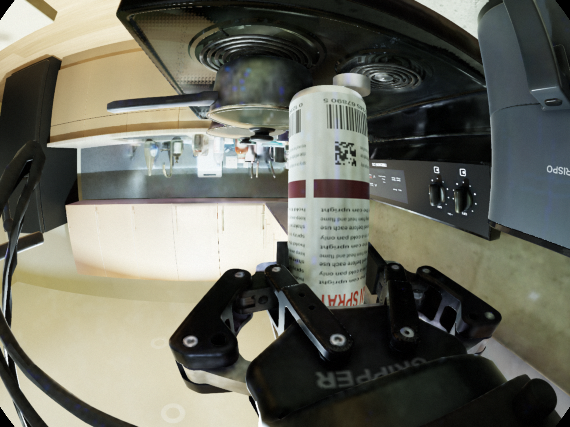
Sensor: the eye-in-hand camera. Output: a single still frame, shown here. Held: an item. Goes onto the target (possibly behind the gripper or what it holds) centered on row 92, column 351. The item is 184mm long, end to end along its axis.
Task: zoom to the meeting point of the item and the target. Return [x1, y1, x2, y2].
[230, 40, 420, 230]
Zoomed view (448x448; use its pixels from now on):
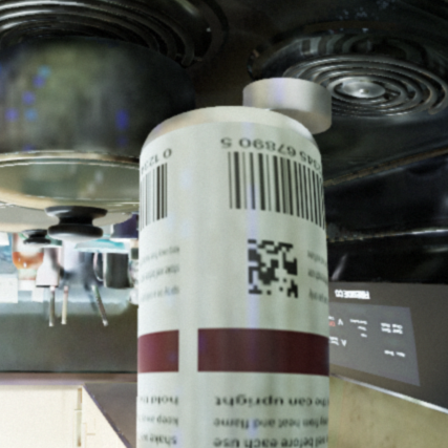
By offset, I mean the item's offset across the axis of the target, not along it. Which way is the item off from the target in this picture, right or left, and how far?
Left, 17 mm
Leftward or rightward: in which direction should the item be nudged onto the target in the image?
Rightward
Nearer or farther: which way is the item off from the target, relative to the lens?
Farther
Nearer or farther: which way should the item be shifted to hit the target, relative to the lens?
Nearer
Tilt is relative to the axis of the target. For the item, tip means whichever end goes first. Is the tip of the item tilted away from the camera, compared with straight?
Yes
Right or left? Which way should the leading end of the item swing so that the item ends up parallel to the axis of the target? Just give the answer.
right
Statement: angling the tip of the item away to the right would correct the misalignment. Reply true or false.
true
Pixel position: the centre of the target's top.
(287, 123)
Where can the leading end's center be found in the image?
(229, 144)
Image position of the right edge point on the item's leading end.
(314, 144)
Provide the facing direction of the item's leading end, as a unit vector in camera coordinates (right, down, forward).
[0.01, -1.00, -0.03]
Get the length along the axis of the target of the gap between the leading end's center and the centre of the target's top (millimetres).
6 mm
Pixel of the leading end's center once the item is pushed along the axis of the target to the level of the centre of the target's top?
(230, 124)
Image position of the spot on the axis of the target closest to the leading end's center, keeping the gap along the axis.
(287, 144)
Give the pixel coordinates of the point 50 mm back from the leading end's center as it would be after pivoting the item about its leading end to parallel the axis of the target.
(223, 310)
